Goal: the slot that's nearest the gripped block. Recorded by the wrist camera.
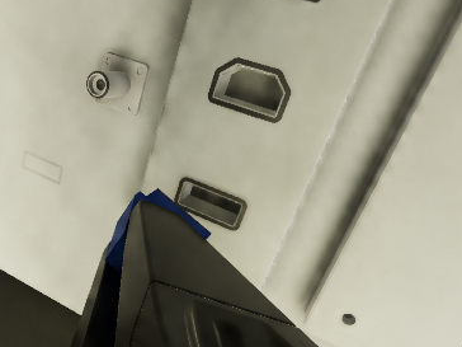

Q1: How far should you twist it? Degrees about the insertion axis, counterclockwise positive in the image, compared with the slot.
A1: +18

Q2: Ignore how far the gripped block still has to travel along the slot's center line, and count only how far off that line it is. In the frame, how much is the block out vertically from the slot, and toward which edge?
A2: 3.5 mm, toward the top edge

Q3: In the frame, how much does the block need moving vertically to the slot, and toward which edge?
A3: 3.5 mm, toward the bottom edge

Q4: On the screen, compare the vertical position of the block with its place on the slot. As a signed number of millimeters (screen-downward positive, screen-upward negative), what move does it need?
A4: +3.5 mm
